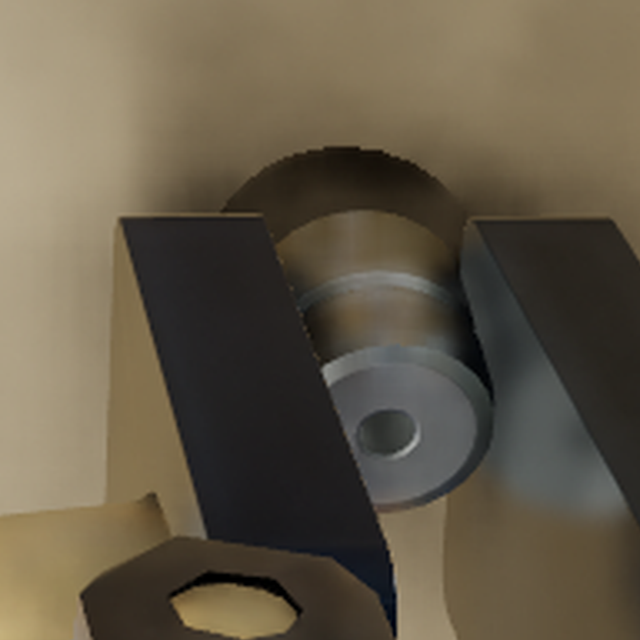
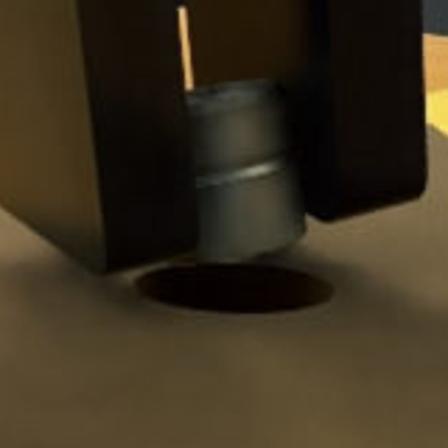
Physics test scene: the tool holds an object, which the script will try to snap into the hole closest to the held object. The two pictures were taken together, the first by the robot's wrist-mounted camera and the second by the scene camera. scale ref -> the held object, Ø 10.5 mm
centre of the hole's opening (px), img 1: (343,274)
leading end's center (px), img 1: (354,294)
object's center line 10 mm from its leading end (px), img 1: (384,422)
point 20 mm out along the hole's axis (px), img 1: (345,471)
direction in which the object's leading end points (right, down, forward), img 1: [-0.02, -0.52, 0.85]
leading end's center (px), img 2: (231,248)
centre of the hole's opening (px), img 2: (233,287)
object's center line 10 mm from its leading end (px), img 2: (207,104)
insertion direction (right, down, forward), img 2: [0.00, 0.95, 0.32]
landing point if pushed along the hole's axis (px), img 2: (229,288)
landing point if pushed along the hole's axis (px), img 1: (353,269)

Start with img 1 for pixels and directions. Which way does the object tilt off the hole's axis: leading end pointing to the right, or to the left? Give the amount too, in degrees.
8 deg left

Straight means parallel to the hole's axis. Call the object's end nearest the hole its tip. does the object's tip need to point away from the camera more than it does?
yes

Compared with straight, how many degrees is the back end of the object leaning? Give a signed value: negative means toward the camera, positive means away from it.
+10°

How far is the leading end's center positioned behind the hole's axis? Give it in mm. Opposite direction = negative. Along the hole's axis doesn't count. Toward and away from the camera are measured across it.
-0.3
